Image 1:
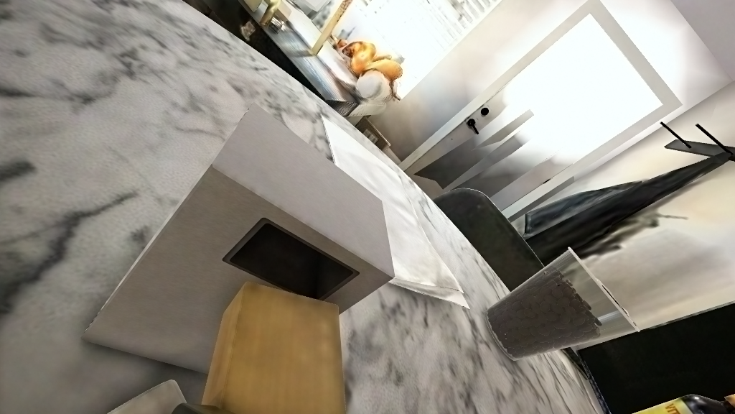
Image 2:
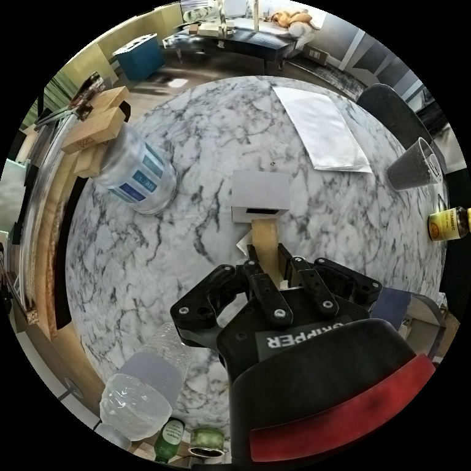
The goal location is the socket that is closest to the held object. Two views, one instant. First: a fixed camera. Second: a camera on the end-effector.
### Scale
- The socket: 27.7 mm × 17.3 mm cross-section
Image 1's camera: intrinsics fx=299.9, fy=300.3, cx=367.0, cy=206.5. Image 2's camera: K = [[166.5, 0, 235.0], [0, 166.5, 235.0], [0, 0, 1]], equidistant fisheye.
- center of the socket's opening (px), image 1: [293, 266]
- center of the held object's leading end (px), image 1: [283, 308]
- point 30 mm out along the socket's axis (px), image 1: [273, 391]
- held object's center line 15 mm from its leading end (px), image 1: [278, 368]
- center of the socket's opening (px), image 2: [262, 211]
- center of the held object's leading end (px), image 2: [263, 220]
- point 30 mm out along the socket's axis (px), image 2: [261, 241]
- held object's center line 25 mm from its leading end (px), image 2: [265, 244]
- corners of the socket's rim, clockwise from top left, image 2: [248, 208], [277, 210], [273, 214], [247, 212]
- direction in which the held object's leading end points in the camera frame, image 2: [-0.04, -0.99, 0.11]
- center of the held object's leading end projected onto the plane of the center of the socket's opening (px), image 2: [263, 213]
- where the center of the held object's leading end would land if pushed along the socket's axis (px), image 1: [287, 284]

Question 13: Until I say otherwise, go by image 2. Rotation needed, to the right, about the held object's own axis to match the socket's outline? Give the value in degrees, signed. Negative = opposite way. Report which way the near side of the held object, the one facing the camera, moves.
9

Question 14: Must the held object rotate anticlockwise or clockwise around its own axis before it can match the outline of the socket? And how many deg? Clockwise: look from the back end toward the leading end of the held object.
9° clockwise

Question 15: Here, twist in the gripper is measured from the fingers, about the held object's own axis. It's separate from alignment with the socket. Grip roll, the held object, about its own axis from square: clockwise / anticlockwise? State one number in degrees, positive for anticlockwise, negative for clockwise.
10

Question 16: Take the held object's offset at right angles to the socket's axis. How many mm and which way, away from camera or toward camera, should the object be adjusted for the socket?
8 mm toward the camera.

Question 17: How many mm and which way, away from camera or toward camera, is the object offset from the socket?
8 mm away from the camera.
